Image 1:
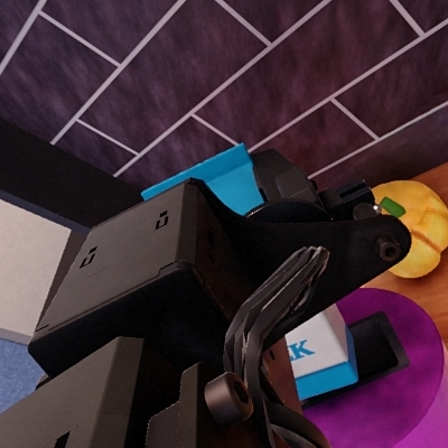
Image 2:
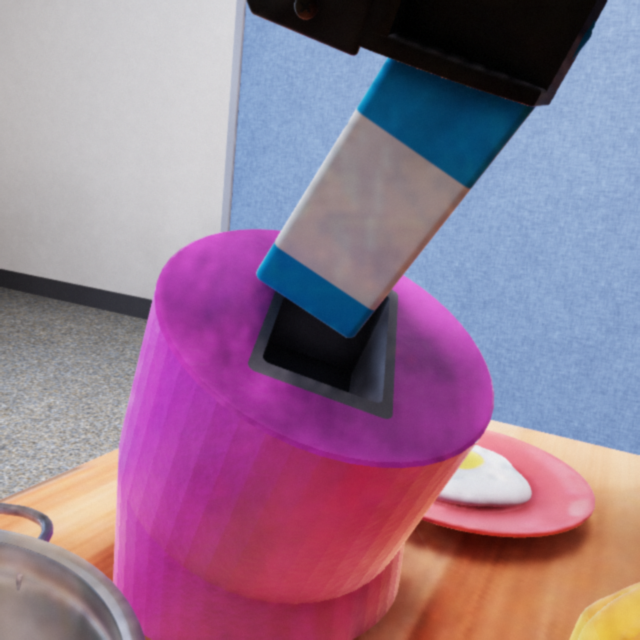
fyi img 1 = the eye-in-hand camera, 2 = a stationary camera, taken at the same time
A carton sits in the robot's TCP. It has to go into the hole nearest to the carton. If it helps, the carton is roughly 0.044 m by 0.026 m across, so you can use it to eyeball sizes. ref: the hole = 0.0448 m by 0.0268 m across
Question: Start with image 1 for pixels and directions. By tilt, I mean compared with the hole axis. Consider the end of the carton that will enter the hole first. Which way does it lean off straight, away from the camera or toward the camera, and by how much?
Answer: Toward the camera, 10°
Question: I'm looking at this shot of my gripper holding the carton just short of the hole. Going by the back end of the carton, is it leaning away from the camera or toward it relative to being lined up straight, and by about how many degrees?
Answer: Away from the camera, 10°
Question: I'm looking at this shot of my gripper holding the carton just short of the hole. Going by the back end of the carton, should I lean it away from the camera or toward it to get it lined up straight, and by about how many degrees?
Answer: Toward the camera, 10°
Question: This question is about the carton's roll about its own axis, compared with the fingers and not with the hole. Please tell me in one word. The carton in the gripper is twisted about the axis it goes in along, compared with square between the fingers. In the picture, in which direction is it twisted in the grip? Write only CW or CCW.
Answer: CW
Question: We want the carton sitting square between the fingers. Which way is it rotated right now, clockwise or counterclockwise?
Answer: Right now it's rotated clockwise, by 9°.
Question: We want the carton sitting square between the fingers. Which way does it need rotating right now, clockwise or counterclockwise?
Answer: It needs rotating counterclockwise, by 9°.
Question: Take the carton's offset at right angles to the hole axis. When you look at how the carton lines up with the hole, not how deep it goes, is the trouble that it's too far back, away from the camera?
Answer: No
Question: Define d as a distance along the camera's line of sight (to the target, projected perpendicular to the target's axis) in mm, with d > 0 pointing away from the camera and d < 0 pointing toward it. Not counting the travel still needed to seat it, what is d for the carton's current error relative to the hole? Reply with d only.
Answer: -3
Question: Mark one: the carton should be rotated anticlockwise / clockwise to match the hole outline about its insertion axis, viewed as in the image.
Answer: anticlockwise
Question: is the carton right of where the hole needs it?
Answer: no
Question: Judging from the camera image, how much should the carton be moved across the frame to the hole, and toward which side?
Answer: 14 mm toward the right
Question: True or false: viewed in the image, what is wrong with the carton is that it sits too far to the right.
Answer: False
